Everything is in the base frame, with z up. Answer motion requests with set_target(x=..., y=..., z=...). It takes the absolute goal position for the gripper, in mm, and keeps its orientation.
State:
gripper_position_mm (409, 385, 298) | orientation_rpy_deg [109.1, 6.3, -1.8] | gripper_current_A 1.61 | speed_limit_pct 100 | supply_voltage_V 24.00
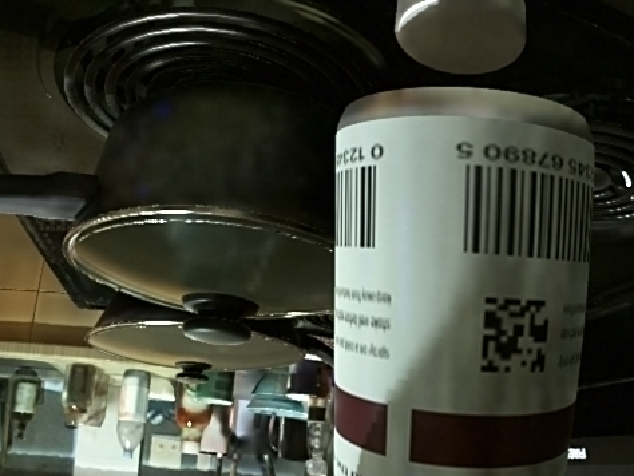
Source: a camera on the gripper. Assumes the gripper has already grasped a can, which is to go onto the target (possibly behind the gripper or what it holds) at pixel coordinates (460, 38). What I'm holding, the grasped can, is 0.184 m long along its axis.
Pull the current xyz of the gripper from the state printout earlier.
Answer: (409, 385, 298)

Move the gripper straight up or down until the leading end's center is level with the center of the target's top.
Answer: set_target(x=409, y=385, z=286)

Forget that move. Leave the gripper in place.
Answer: set_target(x=409, y=385, z=298)
